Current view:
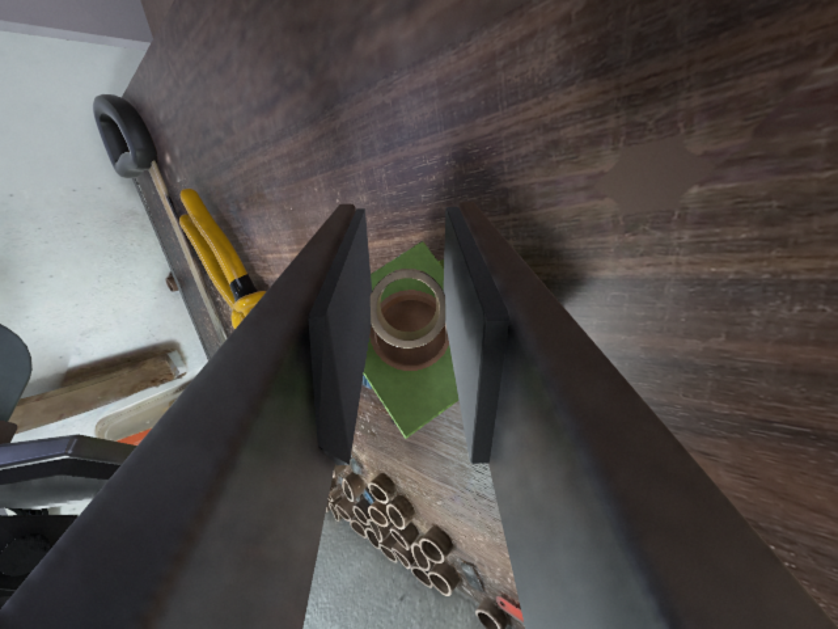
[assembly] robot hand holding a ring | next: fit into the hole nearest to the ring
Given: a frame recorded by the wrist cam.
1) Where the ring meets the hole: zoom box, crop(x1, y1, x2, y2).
crop(320, 230, 500, 410)
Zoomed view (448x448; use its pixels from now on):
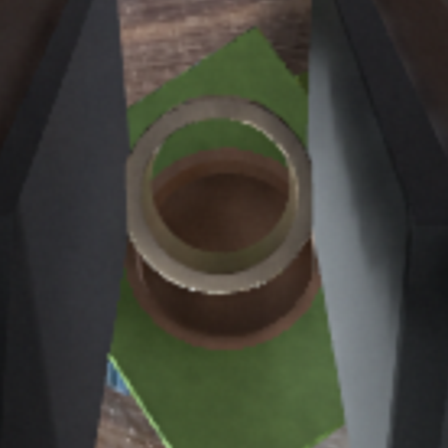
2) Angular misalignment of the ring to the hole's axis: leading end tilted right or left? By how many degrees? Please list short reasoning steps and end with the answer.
Leading end at (220, 183)
10 mm back along its center line: (219, 195)
If it were straight, that would be at (217, 156)
The difference has a component of 2.2 px right
At about 9.49 px/mm, that's 2.2 / 9.49 = 0.2 mm
Its rear end leans asin(0.2 / 10) = 1° that way, so its leading end points left
So: left, 1 degree
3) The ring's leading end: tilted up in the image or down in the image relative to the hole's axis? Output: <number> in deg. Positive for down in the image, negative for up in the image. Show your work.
Leading end at (220, 183)
10 mm back along its center line: (219, 195)
If it were straight, that would be at (217, 156)
The difference has a component of 37.1 px down in the image
At about 9.14 px/mm, that's 37.1 / 9.14 = 4.1 mm
Its rear end leans asin(4.1 / 10) = 24° that way, so its leading end points up in the image
So: -24
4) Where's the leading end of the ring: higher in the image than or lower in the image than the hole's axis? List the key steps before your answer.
Leading end at (220, 183), hole at (225, 246)
Gap along the axis ≈ 25.4 mm
Pushed straight in, it lands at (227, 235)
Its miss has a component of 11.0 px up in the image
Scale that way ≈ 6.85 px/mm
Offset = 11.0 / 6.85 = 1.6 mm
So: higher
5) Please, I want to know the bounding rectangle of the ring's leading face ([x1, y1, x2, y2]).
[132, 94, 308, 270]
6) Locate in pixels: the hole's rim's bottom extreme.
(225, 337)
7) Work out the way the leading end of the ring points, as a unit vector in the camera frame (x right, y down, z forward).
[-0.02, -0.15, 0.99]
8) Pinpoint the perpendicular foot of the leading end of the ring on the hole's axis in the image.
(218, 197)
